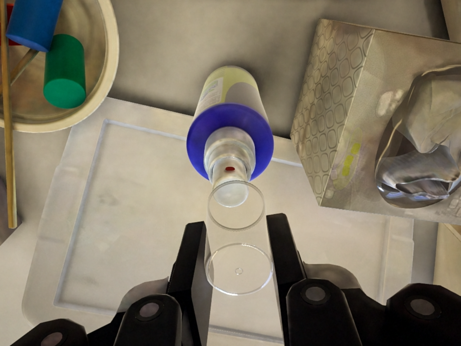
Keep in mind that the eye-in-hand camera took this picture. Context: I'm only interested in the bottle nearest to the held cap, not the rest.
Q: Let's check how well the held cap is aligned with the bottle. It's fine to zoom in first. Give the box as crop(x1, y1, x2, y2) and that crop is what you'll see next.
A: crop(140, 130, 290, 280)
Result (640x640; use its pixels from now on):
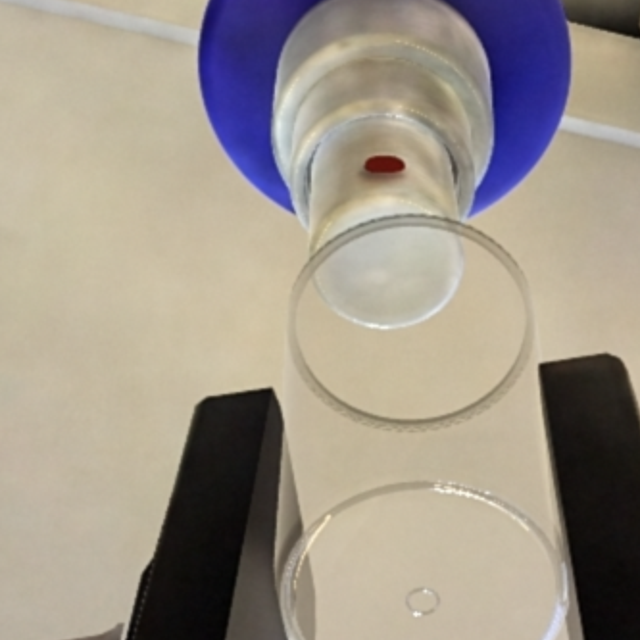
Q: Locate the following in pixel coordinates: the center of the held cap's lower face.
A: [410, 324]
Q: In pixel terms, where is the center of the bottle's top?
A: [386, 265]
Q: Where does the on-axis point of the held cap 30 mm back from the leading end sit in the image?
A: [420, 536]
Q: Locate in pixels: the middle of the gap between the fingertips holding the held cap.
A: [420, 470]
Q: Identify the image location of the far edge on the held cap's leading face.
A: [411, 427]
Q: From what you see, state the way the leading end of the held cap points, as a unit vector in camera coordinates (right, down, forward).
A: [-0.01, -0.44, 0.90]
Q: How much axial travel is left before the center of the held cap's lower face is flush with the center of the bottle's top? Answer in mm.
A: 14.8 mm
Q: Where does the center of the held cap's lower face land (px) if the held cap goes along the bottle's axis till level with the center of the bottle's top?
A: [408, 247]
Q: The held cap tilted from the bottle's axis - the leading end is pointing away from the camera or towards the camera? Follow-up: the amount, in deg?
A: 0°
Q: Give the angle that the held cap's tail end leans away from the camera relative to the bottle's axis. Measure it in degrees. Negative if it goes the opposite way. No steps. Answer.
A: 0
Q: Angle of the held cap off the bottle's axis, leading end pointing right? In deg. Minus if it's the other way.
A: -1
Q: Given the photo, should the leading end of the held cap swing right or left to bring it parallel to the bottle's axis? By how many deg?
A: Right, 1°
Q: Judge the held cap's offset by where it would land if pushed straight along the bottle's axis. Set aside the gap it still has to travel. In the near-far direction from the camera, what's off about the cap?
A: It's too near the camera.
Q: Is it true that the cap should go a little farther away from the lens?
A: Yes
